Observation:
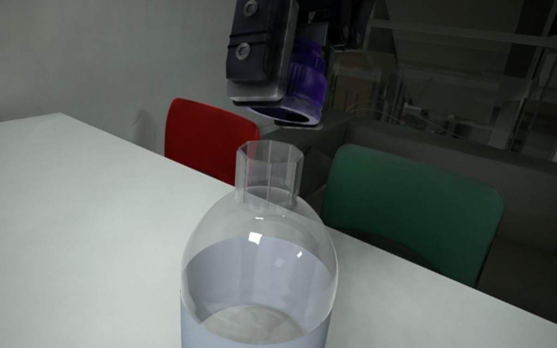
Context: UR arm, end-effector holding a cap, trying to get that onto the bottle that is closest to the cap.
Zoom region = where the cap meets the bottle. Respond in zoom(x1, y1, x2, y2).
zoom(180, 50, 390, 260)
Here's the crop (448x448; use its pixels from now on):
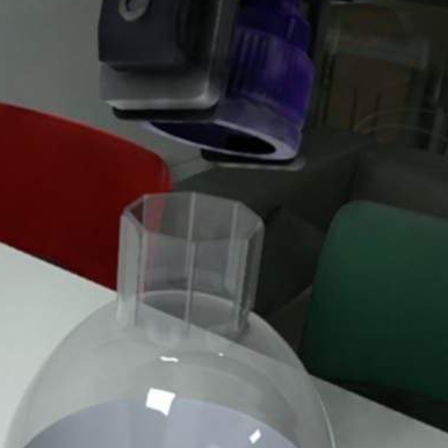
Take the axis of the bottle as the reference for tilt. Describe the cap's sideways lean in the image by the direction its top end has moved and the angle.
Right, 8°
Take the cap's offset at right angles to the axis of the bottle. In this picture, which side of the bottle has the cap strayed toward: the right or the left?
It has strayed toward the right.
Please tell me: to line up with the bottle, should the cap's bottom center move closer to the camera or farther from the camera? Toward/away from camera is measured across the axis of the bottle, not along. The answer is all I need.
Closer
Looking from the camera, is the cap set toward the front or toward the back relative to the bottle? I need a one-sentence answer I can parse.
It is set toward the back.
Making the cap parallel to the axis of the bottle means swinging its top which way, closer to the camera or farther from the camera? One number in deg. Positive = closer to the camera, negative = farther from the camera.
26
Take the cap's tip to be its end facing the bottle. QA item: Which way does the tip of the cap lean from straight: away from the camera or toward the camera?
The tip leans 26° toward the camera.
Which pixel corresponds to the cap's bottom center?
[212, 136]
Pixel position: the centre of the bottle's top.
[194, 215]
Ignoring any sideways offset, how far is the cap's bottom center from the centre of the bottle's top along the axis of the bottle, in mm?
14 mm
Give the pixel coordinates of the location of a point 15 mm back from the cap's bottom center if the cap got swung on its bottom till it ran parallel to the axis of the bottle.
[220, 55]
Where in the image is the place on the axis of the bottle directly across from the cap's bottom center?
[200, 145]
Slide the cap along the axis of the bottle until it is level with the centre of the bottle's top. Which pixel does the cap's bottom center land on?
[205, 205]
